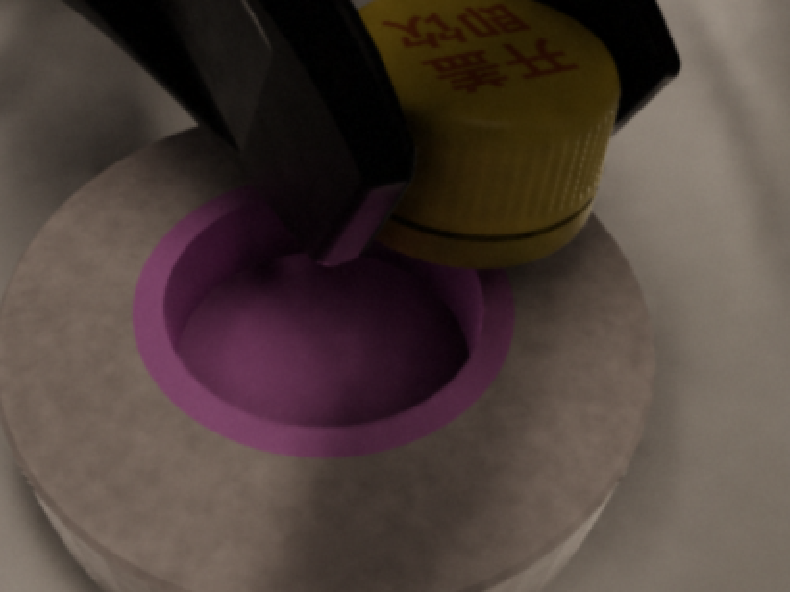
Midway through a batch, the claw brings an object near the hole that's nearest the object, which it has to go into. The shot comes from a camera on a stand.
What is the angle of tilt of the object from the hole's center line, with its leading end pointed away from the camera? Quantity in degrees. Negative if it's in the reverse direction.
0
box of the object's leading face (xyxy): [326, 98, 591, 270]
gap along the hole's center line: 4 mm
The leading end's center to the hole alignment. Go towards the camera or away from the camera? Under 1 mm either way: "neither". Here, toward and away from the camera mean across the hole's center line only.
towards
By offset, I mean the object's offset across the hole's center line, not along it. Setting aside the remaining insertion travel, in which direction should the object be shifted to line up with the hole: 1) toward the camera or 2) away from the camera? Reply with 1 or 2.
1
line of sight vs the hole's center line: 43°
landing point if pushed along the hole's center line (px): (457, 197)
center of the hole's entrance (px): (323, 292)
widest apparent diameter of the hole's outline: 320 px
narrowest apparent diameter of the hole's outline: 236 px
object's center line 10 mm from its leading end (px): (472, 99)
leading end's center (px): (460, 172)
